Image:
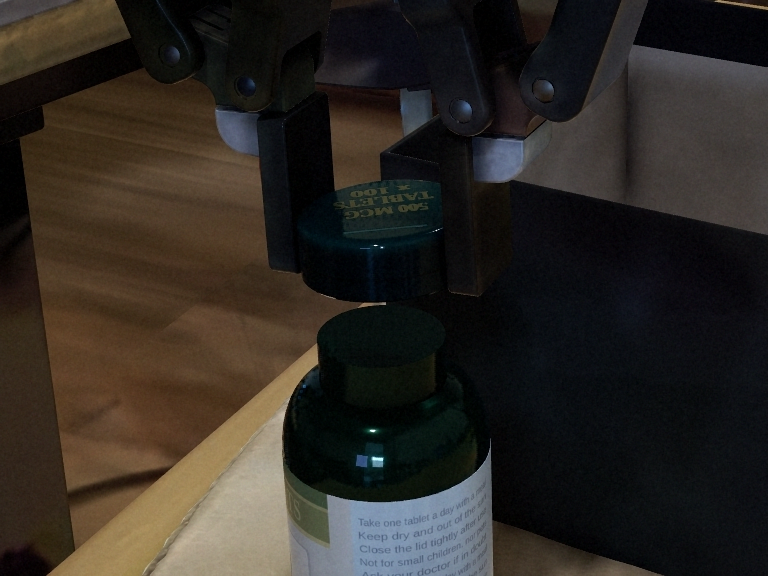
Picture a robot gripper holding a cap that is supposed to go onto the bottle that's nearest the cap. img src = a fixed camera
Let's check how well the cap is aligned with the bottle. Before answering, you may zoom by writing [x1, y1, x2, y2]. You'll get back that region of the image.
[200, 160, 530, 490]
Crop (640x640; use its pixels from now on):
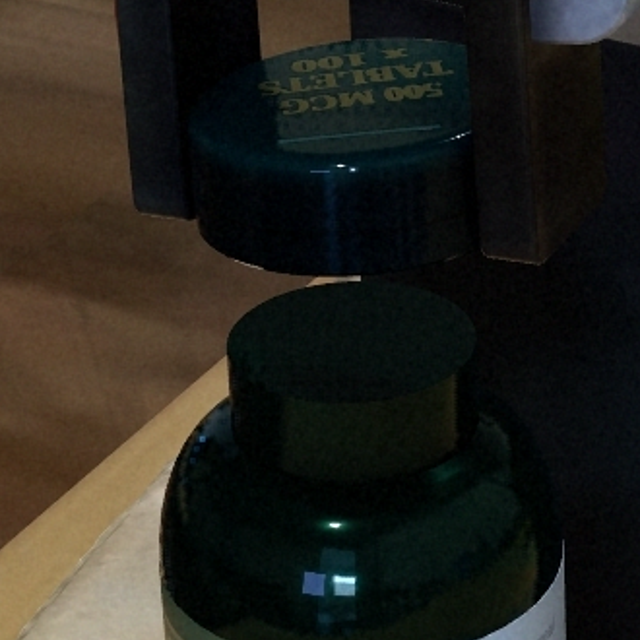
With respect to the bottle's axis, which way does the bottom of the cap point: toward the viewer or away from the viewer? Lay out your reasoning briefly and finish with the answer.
If it were straight, the cap would be seen about 63° from end-on
It's seen about 67° from end-on
Its upper end leans 67 - 63 = 4° away from the viewer, so its bottom points toward the viewer
Answer: Toward
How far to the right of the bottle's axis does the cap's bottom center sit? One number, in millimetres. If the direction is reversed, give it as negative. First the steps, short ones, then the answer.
Bottom at [368, 208], bottle at [351, 340]
Gap along the axis ≈ 24.2 mm
Pushed straight on, it lands at [376, 389]
Its miss has a component of 22.2 px to the right
Scale that way ≈ 8.33 px/mm
Offset = 22.2 / 8.33 = 2.7 mm
Answer: 2.7
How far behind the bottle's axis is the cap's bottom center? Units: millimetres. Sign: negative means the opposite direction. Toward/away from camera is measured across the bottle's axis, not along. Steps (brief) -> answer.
Bottom at [368, 208], bottle at [351, 340]
Gap along the axis ≈ 24.2 mm
Pushed straight on, it lands at [376, 389]
Its miss has a component of 50.2 px toward the viewer
Scale that way ≈ 4.1 px/mm
Offset = 50.2 / 4.1 = 12.2 mm
Answer: -12.2
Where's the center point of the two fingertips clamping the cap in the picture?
[371, 214]
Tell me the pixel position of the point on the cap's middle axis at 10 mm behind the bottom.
[360, 128]
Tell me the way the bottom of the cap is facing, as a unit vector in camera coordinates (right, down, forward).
[0.09, 0.91, 0.39]
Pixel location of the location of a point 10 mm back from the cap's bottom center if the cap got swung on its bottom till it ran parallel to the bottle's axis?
[364, 130]
